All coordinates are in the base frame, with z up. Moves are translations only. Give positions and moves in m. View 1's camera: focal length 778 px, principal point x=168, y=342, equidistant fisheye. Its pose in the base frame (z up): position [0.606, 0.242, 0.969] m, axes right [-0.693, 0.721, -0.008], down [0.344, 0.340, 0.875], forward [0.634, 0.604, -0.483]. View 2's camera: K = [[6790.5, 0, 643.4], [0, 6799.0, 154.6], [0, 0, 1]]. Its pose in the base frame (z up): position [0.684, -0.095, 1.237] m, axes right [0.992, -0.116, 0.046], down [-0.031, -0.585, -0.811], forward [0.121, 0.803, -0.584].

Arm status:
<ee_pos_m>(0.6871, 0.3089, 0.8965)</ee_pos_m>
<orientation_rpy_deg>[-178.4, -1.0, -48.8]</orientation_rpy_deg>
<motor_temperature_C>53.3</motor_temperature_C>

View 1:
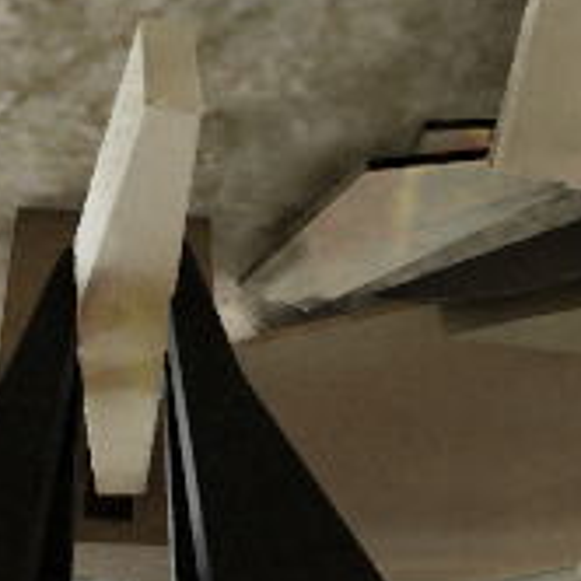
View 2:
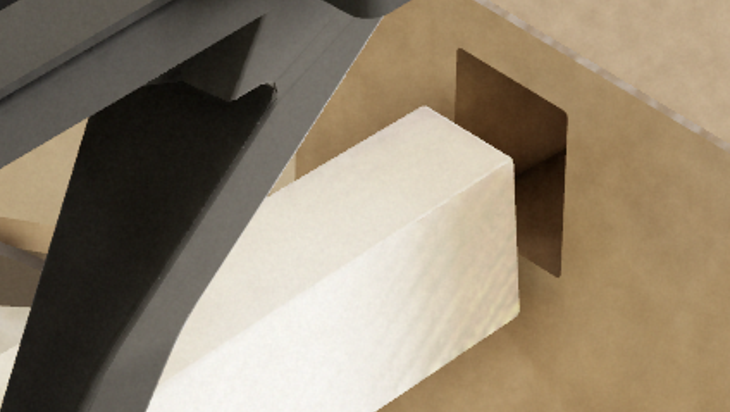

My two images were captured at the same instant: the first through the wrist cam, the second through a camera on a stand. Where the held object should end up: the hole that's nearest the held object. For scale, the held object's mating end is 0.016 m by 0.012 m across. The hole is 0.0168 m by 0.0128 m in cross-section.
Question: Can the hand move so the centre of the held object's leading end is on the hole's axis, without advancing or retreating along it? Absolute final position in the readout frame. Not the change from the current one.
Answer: (0.6884, 0.3073, 0.9014)
